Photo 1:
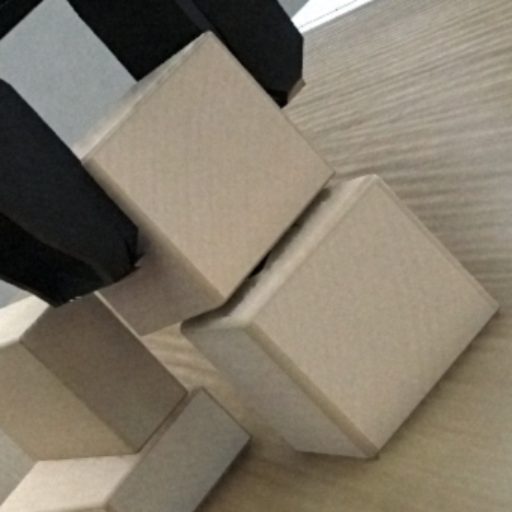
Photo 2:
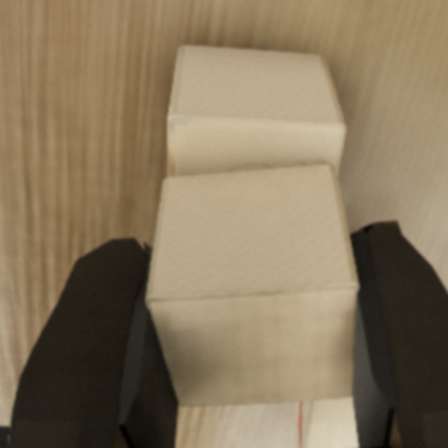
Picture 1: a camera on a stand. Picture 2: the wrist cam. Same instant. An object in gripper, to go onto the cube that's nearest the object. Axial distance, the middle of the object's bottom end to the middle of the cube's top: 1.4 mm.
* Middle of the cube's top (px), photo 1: (270, 252)
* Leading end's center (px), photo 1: (236, 257)
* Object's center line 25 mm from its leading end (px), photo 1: (129, 142)
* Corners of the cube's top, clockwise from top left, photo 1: (297, 192), (376, 168), (238, 322), (173, 328)
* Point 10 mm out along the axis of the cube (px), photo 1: (226, 205)
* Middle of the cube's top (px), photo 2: (252, 190)
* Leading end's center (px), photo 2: (256, 232)
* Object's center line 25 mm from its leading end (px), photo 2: (260, 334)
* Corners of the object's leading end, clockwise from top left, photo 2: (163, 175), (336, 161), (337, 280), (188, 292)
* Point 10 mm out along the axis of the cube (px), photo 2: (254, 225)
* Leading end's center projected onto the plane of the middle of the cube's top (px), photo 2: (256, 227)
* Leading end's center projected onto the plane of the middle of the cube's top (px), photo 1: (243, 263)
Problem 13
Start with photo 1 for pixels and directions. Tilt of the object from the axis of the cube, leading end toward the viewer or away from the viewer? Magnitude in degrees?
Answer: 0°
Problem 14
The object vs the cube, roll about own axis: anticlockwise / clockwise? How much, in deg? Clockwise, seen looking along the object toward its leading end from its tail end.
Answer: Anticlockwise, 10°
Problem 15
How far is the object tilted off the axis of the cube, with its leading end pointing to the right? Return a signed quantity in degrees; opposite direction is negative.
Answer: -1
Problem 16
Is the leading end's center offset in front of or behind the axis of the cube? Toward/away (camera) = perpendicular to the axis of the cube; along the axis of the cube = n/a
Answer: Behind
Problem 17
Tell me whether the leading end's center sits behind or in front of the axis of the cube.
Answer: Behind
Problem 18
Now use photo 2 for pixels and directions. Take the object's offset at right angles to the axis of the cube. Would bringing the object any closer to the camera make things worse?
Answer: No
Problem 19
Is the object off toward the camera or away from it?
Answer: away
